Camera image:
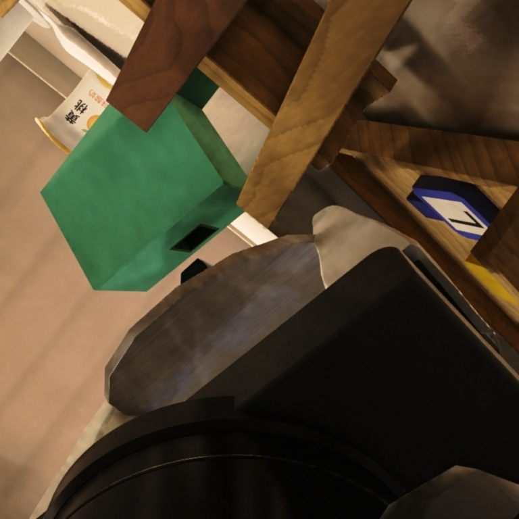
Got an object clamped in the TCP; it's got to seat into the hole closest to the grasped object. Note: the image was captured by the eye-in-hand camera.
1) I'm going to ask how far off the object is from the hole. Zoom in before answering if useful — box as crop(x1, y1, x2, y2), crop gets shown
crop(70, 190, 270, 390)
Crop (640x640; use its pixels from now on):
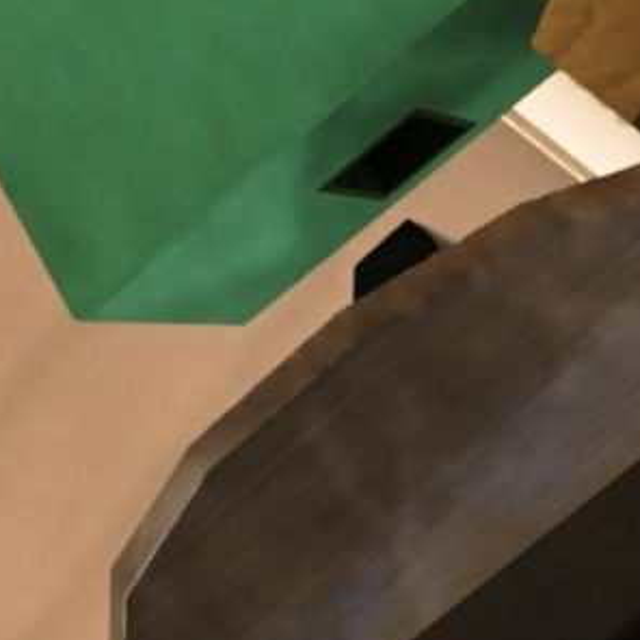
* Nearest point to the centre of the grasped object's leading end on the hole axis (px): (434, 213)
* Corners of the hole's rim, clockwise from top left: (328, 185), (413, 115), (467, 128), (385, 194)
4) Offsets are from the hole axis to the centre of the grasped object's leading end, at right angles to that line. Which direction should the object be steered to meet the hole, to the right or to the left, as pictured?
It should be steered to the right.
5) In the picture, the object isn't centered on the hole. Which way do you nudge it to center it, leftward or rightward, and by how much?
Rightward, 4.5 mm
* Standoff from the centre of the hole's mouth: 6.6 mm
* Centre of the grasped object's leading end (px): (399, 249)
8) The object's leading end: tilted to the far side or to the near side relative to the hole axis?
Far side
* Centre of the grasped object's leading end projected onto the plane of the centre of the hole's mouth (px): (364, 192)
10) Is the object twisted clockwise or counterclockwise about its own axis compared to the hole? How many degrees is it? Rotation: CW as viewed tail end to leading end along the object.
Clockwise, 2.2°
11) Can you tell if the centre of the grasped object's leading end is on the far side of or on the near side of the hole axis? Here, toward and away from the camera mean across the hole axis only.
Far side
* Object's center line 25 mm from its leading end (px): (531, 460)
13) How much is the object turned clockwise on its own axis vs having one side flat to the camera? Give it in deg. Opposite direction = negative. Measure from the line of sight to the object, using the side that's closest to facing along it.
-20.1
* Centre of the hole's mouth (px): (399, 156)
